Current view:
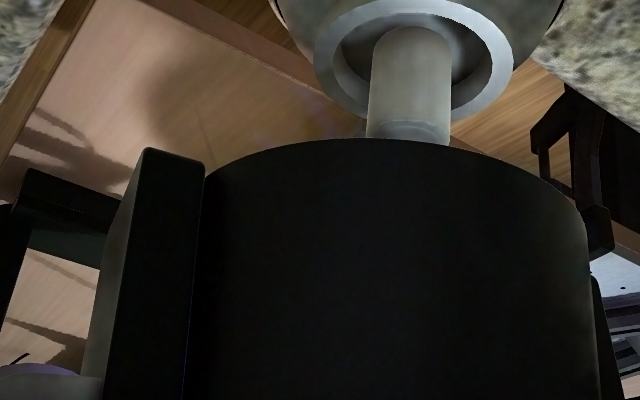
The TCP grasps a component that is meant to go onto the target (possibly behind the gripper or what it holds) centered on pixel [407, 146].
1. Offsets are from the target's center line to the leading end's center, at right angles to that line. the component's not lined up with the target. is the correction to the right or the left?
to the right
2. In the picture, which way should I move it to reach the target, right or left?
right
